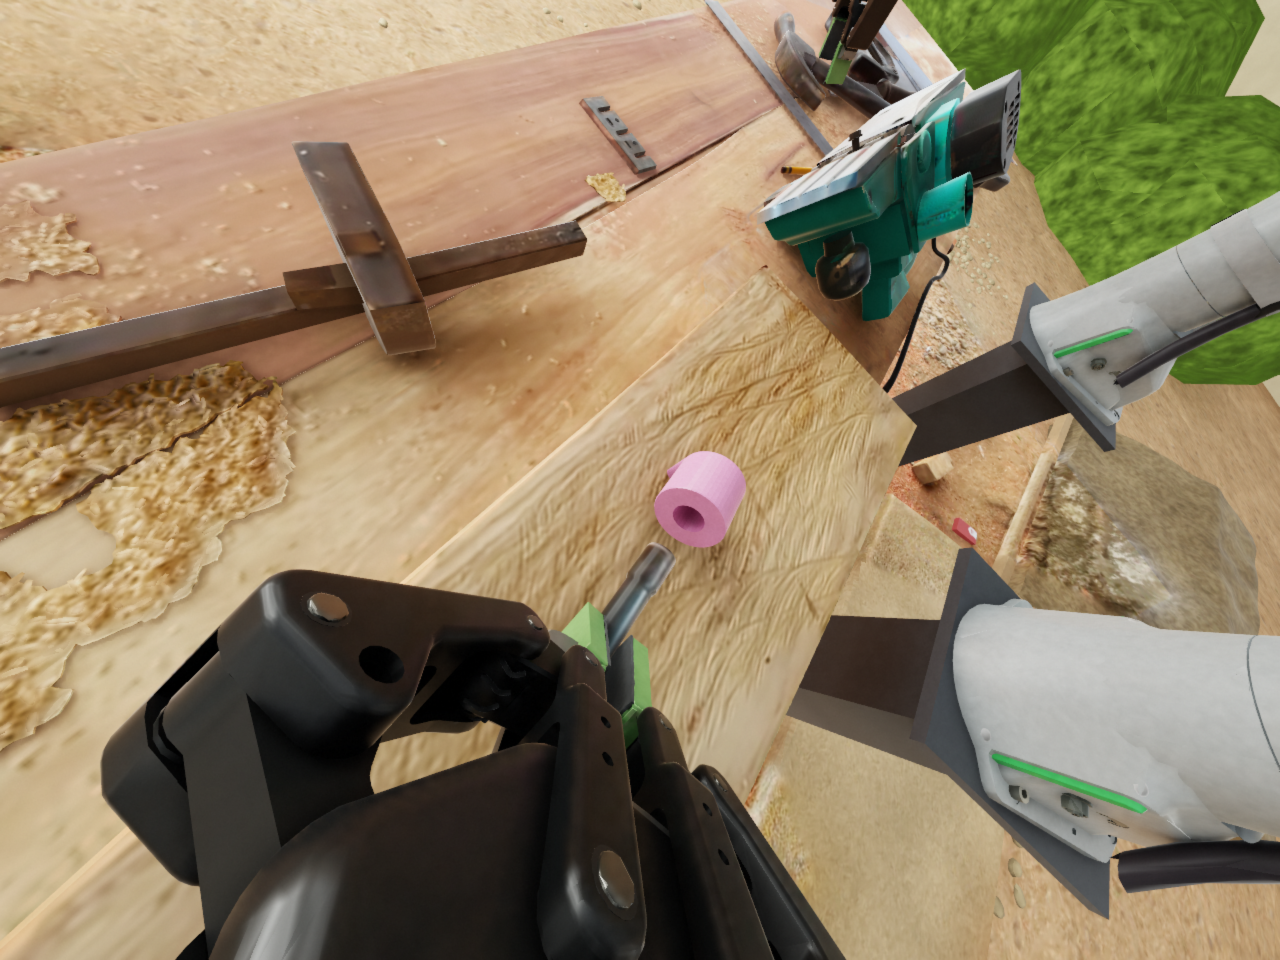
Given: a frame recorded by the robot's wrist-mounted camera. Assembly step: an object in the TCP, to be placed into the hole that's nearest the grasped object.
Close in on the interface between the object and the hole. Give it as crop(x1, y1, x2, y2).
crop(570, 480, 770, 680)
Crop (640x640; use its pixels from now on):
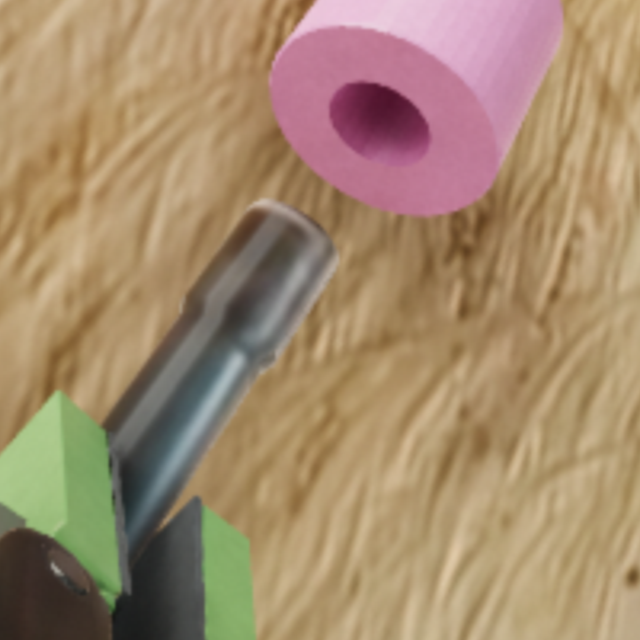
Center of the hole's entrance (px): (378, 124)
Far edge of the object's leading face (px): (283, 253)
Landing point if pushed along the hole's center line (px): (346, 150)
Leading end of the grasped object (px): (294, 233)

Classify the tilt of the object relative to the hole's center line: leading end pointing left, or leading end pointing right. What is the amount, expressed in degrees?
2.4 deg right

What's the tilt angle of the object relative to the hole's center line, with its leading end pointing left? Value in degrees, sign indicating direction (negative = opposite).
-2.4
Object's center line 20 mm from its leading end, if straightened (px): (226, 344)
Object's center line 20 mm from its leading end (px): (214, 350)

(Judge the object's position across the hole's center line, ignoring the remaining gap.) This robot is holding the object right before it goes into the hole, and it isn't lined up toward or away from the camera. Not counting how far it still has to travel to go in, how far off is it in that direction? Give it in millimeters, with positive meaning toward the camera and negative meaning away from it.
-8.4 mm
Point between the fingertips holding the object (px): (74, 550)
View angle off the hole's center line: 47.7 deg
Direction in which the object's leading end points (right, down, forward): [0.54, -0.64, 0.54]

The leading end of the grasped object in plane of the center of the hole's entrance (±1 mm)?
No

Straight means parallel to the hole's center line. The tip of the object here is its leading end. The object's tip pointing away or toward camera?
toward

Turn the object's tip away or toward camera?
away
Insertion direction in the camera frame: [0.47, -0.56, 0.68]
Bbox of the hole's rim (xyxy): [329, 81, 430, 166]
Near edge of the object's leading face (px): (307, 212)
